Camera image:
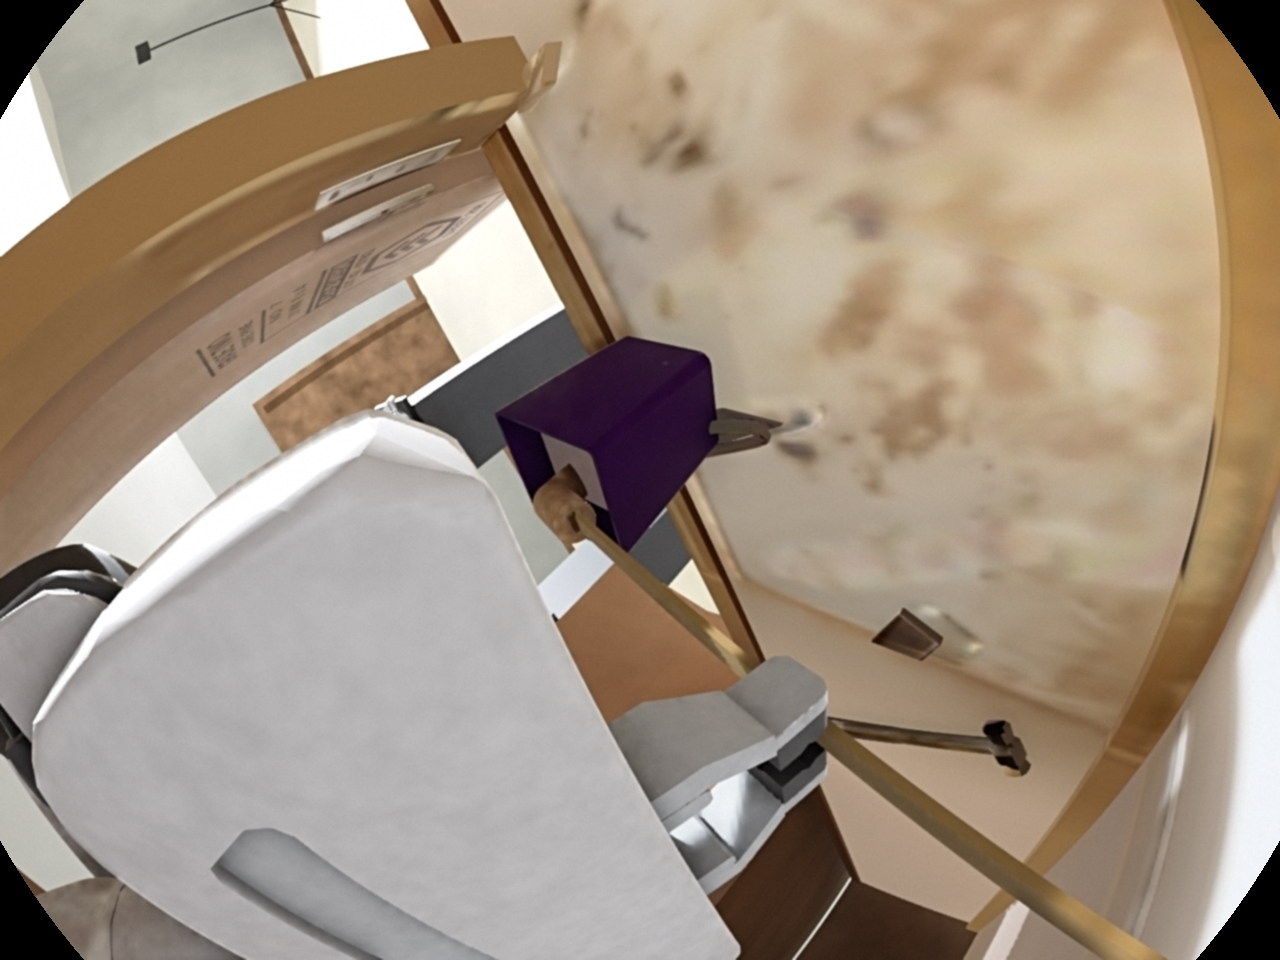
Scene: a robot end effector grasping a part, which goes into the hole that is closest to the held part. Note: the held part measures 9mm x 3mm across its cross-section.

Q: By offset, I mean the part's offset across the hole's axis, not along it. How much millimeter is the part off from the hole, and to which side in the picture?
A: 1.5 mm to the left
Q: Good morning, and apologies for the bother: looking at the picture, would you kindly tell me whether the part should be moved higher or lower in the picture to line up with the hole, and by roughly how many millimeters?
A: Lower, by 4.5 mm
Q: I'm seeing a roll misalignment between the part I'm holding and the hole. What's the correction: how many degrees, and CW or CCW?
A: 8° CCW
